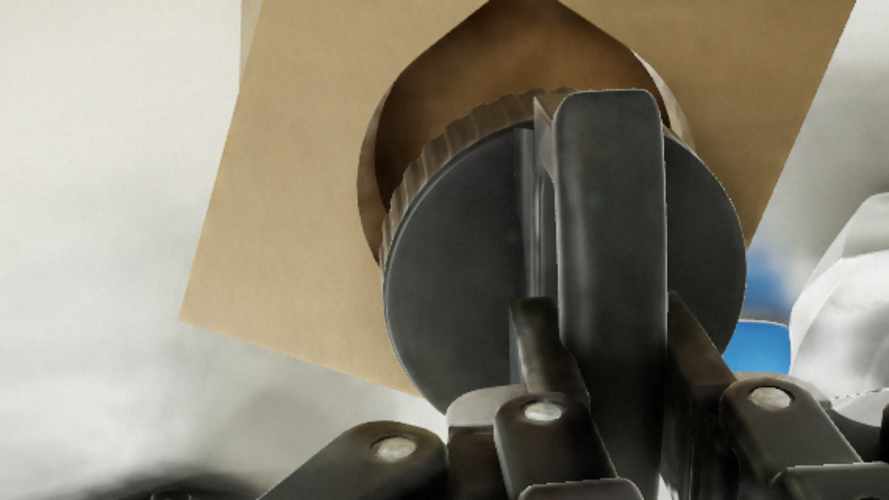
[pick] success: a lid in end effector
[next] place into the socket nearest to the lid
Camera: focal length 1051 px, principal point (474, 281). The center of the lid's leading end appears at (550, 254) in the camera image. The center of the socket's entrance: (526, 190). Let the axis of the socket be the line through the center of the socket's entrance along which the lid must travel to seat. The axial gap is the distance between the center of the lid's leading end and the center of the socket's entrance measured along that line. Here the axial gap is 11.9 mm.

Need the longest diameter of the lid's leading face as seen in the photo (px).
342
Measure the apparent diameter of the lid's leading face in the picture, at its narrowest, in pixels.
311
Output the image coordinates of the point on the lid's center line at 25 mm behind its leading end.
(571, 305)
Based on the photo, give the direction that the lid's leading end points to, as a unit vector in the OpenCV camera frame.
[-0.09, -0.39, 0.92]
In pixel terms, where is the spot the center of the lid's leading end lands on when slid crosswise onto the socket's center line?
(527, 204)
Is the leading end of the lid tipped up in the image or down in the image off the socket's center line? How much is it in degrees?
5 degrees up
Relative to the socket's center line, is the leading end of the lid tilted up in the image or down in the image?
up
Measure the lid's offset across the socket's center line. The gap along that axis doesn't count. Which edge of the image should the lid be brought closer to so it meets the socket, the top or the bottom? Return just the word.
top
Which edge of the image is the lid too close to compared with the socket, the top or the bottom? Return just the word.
bottom
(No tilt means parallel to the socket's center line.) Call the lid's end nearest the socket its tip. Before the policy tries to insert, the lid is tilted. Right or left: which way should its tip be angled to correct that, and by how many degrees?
Right, 7 degrees
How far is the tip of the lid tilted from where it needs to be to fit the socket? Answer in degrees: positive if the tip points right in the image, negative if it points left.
-7°
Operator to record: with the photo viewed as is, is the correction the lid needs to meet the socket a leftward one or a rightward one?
Leftward
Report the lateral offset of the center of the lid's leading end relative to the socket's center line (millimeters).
11
